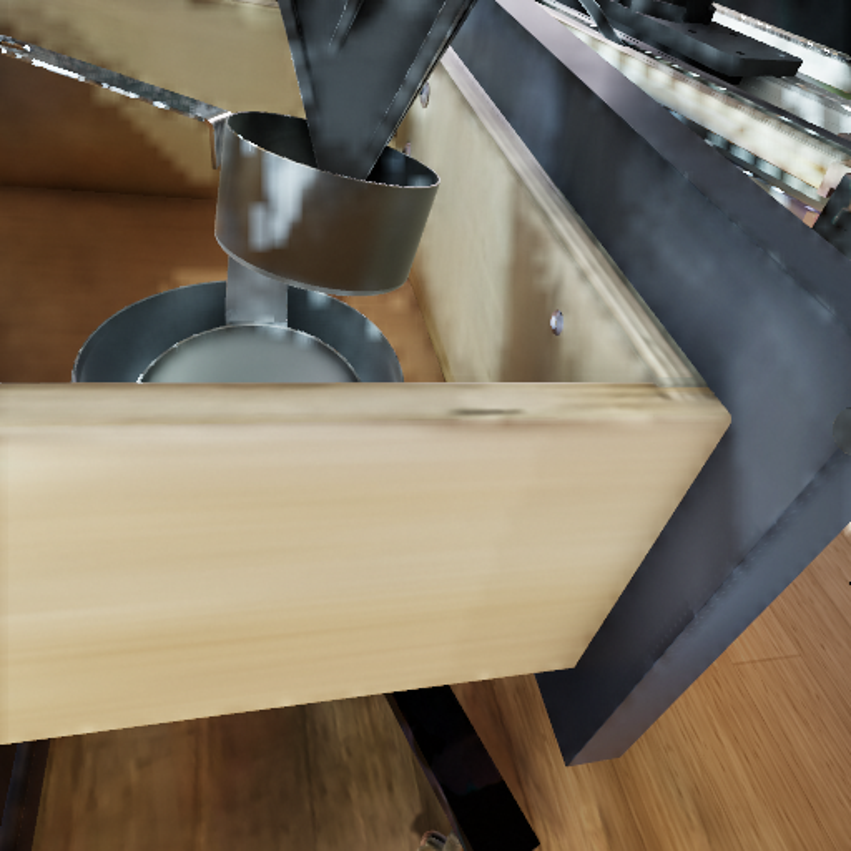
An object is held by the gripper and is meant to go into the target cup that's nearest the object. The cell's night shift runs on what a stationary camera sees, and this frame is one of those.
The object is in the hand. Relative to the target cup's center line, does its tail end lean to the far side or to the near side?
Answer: far side

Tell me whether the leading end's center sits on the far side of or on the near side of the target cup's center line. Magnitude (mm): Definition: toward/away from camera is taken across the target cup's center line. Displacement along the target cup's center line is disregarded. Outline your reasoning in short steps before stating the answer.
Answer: Leading end at (311, 257), target cup at (253, 369)
Gap along the axis ≈ 19.8 mm
Pushed straight in, it lands at (307, 316)
Its miss has a component of 56.3 px to the far side
Scale that way ≈ 2.14 px/mm
Offset = 56.3 / 2.14 = 26.3 mm
Answer: 26.3 mm to the far side

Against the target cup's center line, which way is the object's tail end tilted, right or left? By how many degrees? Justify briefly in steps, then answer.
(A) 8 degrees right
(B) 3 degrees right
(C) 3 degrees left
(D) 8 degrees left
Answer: Leading end at (311, 257)
30 mm back along its center line: (336, 147)
If it were straight, that would be at (319, 149)
The difference has a component of 17.7 px right
At about 4.03 px/mm, that's 17.7 / 4.03 = 4.4 mm
Its tail end leans asin(4.4 / 30) = 8° that way, so its leading end points left
Answer: A

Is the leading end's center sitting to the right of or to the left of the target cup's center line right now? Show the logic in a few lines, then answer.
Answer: Leading end at (311, 257), target cup at (253, 369)
Gap along the axis ≈ 19.8 mm
Pushed straight in, it lands at (307, 316)
Its miss has a component of 51.5 px right
Scale that way ≈ 3.64 px/mm
Offset = 51.5 / 3.64 = 14.1 mm
Answer: right
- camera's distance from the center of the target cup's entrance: 18.5 cm
